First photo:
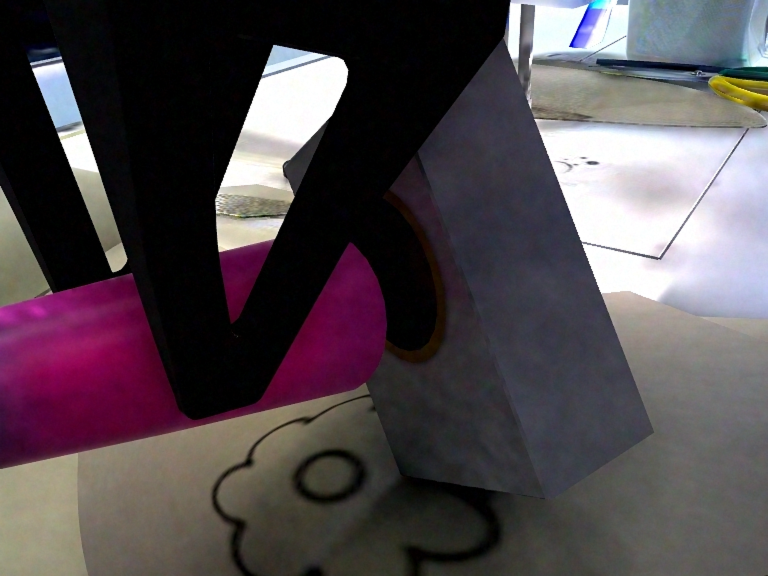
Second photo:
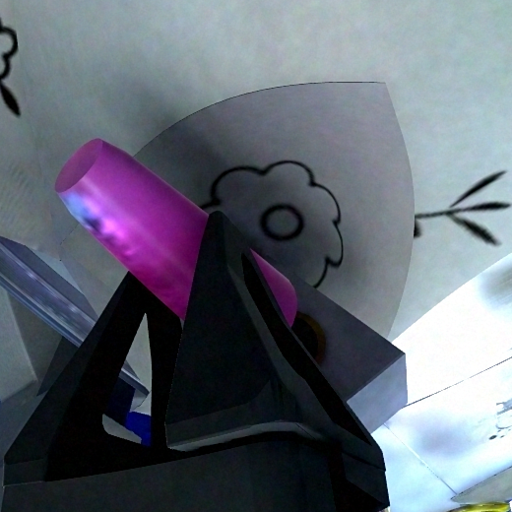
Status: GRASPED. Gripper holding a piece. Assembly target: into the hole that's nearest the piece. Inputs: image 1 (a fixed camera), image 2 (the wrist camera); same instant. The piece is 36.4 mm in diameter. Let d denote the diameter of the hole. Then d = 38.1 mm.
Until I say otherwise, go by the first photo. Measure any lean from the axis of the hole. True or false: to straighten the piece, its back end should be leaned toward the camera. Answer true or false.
false

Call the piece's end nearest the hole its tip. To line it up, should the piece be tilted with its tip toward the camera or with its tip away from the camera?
Tilt it 20° with its tip toward the camera.

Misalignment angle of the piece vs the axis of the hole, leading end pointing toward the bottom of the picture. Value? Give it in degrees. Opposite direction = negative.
6

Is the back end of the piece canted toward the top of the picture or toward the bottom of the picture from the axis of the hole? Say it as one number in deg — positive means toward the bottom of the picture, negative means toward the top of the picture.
-6
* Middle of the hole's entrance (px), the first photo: [386, 274]
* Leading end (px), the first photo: [324, 312]
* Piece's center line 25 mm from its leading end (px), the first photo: [231, 334]
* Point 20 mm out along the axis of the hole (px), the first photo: [311, 301]
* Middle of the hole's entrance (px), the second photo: [269, 350]
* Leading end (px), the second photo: [251, 314]
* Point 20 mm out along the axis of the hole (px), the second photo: [254, 314]
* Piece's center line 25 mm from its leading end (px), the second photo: [213, 281]
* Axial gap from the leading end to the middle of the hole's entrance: 18.0 mm
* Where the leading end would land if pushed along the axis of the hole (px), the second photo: [264, 346]
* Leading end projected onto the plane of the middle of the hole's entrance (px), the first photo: [390, 286]
